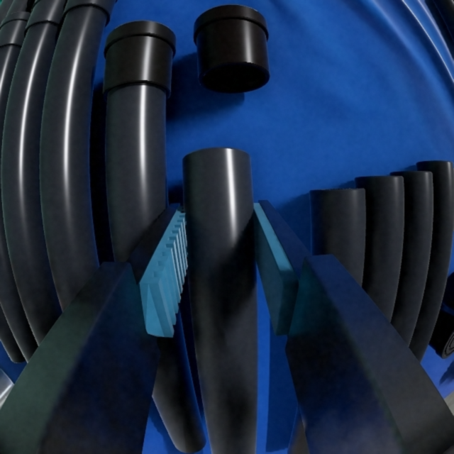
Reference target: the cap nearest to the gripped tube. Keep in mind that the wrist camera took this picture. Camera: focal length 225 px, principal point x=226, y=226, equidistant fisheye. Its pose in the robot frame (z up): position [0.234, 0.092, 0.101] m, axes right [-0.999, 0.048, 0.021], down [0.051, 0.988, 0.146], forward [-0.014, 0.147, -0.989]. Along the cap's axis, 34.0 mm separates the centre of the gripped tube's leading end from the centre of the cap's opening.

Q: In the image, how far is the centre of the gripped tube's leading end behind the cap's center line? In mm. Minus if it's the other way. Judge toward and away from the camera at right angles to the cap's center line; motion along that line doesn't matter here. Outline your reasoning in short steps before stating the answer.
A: Leading end at x=216, y=158, cap at x=234, y=79
Gap along the axis ≈ 34.0 mm
Pushed straight in, it lands at x=212, y=76
Its miss has a component of 3.9 px toward the viewer
Scale that way ≈ 1.12 px/mm
Offset = 3.9 / 1.12 = 3.5 mm
So: -3.5

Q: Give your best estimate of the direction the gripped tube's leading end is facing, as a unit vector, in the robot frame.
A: [0.00, -0.99, -0.14]

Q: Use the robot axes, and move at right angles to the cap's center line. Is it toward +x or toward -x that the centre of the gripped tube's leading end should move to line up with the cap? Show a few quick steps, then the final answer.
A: Move to the right ≈ 8.4 mm, along [-1.00, 0.00, 0.03]
Move away from the viewer ≈ 3.5 mm, along [-0.03, -0.01, -1.00]
x: 8.4 × -1.0 + 3.5 × -0.03 = -8.5 mm
So: -x

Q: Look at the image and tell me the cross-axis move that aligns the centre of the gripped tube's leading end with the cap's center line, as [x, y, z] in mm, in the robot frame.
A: [-8.5, 0.0, -3.2]

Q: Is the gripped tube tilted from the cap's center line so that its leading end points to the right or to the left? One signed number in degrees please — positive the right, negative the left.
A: 0

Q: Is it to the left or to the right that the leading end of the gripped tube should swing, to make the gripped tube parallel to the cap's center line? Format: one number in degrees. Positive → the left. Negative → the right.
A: 0

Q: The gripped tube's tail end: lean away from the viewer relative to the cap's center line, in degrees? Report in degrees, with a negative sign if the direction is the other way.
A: -9
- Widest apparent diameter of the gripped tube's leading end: 68 px
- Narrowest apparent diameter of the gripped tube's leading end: 20 px
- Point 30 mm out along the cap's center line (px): x=238, y=148
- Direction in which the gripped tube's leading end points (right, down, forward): [-0.05, -1.00, -0.01]
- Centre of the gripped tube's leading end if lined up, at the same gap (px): x=238, y=158
